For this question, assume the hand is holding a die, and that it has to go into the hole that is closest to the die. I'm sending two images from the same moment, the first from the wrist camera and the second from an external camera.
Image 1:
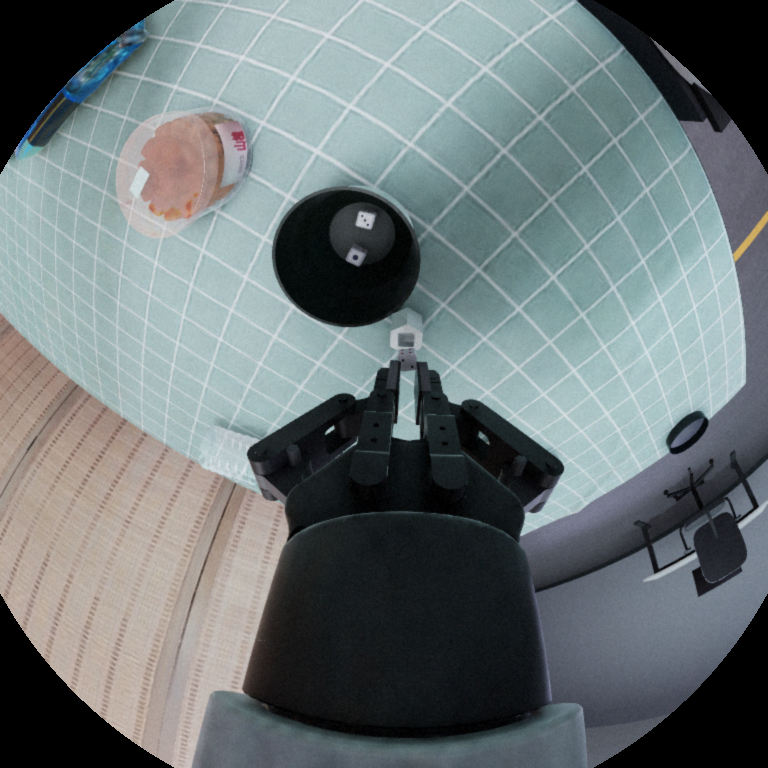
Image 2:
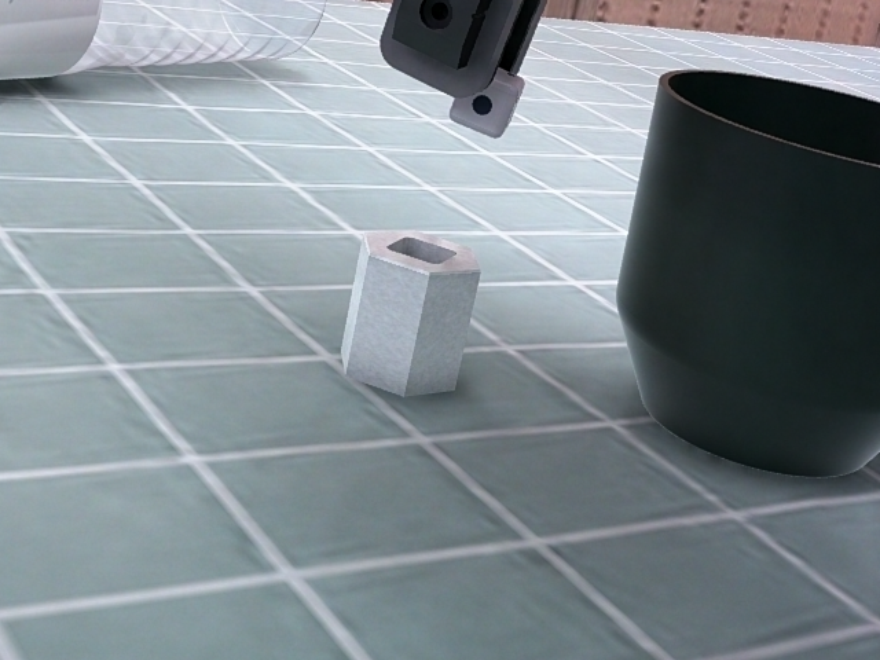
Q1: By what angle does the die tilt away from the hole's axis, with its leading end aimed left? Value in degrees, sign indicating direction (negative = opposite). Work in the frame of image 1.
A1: 1
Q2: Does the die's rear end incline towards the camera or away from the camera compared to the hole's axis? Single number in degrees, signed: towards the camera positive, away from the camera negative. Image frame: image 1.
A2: 9
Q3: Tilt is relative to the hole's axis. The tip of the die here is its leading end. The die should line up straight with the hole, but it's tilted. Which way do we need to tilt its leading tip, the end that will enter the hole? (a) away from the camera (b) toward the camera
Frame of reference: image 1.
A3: b
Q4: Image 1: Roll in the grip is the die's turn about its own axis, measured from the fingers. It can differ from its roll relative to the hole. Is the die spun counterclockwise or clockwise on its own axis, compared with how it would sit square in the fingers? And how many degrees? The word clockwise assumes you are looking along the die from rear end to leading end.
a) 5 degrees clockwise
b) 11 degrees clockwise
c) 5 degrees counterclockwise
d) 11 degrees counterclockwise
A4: d
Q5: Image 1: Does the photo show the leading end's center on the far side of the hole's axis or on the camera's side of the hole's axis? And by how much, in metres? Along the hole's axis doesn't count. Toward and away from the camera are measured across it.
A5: Camera's side, 0.0063 m
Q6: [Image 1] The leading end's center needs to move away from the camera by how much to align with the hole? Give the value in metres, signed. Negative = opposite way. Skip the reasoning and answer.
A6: 0.0063
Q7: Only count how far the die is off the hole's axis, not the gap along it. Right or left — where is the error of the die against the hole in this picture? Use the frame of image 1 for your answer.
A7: Right
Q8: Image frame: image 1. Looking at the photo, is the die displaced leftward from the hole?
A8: No
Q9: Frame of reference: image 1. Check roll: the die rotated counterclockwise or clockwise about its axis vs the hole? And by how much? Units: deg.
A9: Counterclockwise, 12 degrees
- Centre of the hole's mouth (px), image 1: (406, 340)
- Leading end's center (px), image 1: (407, 355)
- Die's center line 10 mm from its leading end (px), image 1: (407, 362)
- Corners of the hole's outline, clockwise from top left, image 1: (398, 332), (415, 333), (413, 347), (397, 346)
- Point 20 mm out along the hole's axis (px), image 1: (405, 355)
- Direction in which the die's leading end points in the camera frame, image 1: [0.07, -0.51, 0.86]
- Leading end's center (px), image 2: (476, 125)
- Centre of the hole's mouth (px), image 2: (421, 250)
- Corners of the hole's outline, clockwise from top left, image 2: (383, 248), (406, 235), (459, 252), (437, 265)
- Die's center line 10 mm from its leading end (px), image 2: (495, 78)
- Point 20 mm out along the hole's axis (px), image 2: (441, 157)
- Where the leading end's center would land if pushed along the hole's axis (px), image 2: (448, 260)
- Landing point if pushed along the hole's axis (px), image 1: (408, 332)
